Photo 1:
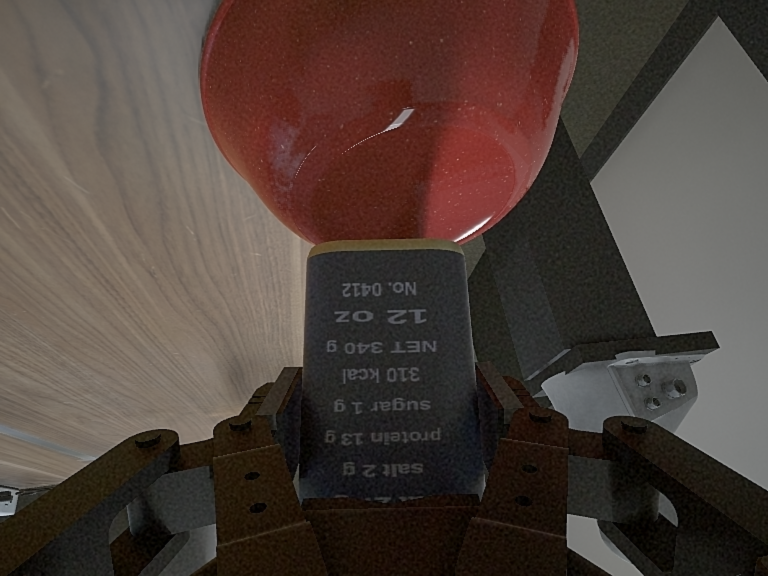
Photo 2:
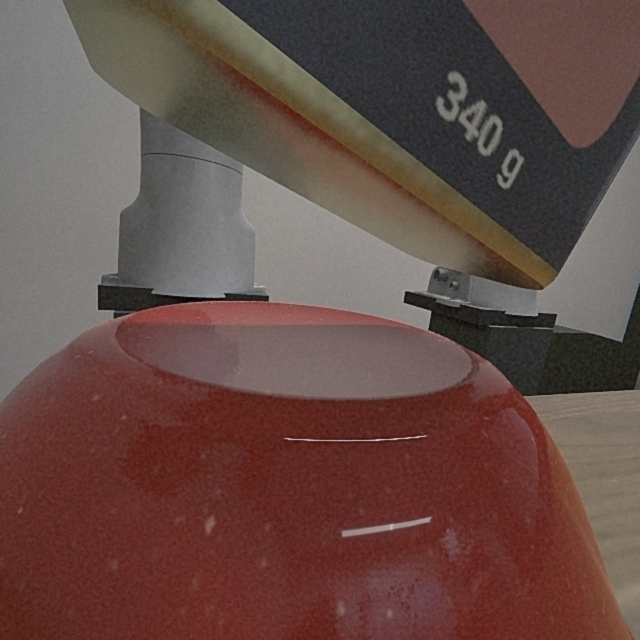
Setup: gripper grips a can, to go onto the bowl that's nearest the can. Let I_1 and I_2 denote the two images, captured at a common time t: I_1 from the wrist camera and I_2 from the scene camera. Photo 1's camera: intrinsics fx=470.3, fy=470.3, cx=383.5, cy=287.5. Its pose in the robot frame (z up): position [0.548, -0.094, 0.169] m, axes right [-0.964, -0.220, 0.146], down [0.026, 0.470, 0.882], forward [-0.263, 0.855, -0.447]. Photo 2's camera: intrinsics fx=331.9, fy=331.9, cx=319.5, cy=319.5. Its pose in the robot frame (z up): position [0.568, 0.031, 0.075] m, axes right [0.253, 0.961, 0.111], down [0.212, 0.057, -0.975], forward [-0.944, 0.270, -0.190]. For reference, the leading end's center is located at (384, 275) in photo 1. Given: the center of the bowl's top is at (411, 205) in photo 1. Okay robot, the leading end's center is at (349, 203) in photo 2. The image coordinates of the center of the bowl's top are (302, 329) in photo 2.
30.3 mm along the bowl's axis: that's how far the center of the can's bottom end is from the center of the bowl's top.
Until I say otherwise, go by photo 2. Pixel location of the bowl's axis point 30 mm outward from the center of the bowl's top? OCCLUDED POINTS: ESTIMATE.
(315, 209)
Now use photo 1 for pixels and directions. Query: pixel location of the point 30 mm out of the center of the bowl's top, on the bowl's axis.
(425, 269)
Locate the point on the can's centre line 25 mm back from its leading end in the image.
(386, 342)
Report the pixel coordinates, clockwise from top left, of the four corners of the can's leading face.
(303, 238), (468, 235), (432, 296), (335, 298)
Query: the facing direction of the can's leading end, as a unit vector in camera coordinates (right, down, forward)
[-0.02, -0.98, 0.20]
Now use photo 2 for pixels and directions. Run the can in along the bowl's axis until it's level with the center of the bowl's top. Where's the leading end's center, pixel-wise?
(331, 347)
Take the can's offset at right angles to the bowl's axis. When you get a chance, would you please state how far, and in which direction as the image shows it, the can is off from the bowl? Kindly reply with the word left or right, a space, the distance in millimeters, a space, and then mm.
right 7.2 mm
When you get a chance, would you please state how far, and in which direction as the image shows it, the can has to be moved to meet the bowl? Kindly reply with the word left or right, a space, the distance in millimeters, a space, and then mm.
left 7.2 mm
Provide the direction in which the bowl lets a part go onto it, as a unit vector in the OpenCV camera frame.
[-0.11, 0.98, 0.19]
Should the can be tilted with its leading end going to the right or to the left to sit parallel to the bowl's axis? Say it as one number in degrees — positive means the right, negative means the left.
17
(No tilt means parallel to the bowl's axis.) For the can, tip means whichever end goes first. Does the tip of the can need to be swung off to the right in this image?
Yes.
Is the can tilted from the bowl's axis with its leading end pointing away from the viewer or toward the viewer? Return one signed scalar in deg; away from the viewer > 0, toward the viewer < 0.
-1
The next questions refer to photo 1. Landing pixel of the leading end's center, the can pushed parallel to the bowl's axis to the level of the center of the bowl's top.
(373, 209)
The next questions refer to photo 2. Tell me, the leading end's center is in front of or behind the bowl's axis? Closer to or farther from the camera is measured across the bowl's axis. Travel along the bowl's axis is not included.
In front
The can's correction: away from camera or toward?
Away from the camera.
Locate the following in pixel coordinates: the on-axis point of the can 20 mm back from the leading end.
(391, 102)
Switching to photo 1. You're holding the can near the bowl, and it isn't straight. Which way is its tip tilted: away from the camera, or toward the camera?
toward
